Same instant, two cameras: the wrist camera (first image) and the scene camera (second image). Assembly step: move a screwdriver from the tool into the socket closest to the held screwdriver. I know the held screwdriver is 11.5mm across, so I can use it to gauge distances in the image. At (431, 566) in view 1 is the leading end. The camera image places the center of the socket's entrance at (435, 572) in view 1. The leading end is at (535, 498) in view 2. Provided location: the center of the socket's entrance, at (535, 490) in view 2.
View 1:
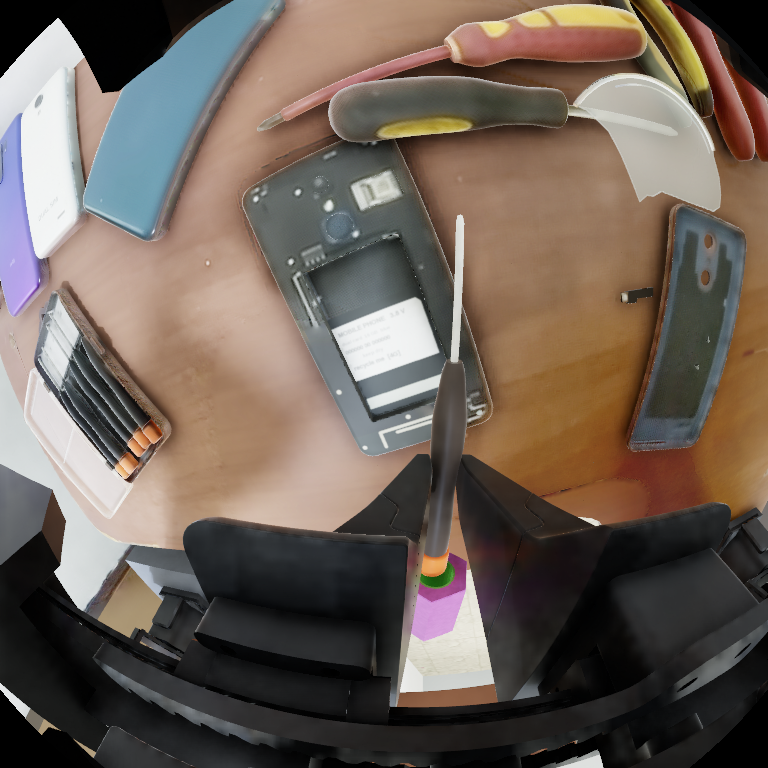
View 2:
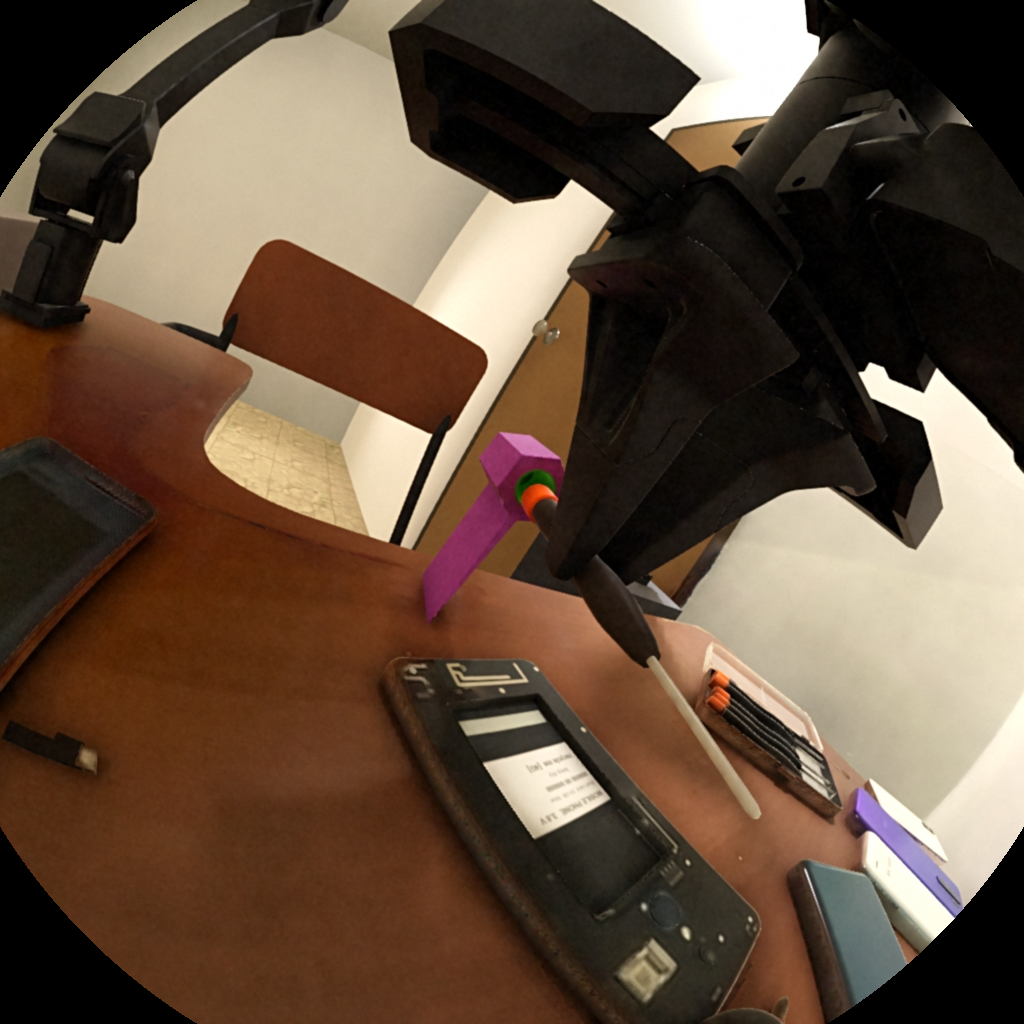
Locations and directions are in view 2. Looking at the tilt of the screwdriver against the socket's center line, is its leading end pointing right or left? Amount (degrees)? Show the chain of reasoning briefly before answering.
Leading end at (535, 498)
50 mm back along its center line: (587, 569)
If it were straight, that would be at (591, 566)
The difference has a component of 3.6 px left
At about 3.6 px/mm, that's 3.6 / 3.6 = 1.0 mm
Its rear end leans asin(1.0 / 50) = 1° that way, so its leading end points right
Final answer: Right, 1°
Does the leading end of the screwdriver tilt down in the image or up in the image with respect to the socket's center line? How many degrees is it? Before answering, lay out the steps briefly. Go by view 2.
Leading end at (535, 498)
50 mm back along its center line: (587, 569)
If it were straight, that would be at (591, 566)
The difference has a component of 3.1 px down in the image
At about 3.37 px/mm, that's 3.1 / 3.37 = 0.9 mm
Its rear end leans asin(0.9 / 50) = 1° that way, so its leading end points up in the image
Final answer: Up, 1°
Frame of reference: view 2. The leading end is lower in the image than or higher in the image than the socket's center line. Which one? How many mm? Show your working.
Leading end at (535, 498), socket at (535, 490)
Gap along the axis ≈ 0.4 mm
Pushed straight in, it lands at (535, 497)
Its miss has a component of 7.6 px down in the image
Scale that way ≈ 2.61 px/mm
Offset = 7.6 / 2.61 = 2.9 mm
Final answer: Lower, 2.9 mm
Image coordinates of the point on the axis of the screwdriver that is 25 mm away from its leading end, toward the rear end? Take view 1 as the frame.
(437, 525)
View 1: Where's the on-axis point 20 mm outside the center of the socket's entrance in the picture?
(440, 541)
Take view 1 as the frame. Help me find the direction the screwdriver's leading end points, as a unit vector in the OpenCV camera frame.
[0.00, 0.93, 0.38]
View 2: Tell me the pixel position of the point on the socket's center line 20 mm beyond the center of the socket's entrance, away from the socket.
(554, 511)
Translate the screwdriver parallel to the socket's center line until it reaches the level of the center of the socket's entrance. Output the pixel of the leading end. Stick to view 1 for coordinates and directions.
(431, 567)
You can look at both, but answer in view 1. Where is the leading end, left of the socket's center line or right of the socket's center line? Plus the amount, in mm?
Left, 1.9 mm
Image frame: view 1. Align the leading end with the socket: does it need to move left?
No
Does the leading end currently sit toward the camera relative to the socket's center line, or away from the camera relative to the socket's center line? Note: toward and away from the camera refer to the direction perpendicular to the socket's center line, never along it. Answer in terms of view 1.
Away
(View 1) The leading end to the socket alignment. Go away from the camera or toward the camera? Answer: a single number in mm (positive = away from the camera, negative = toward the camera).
-2.2
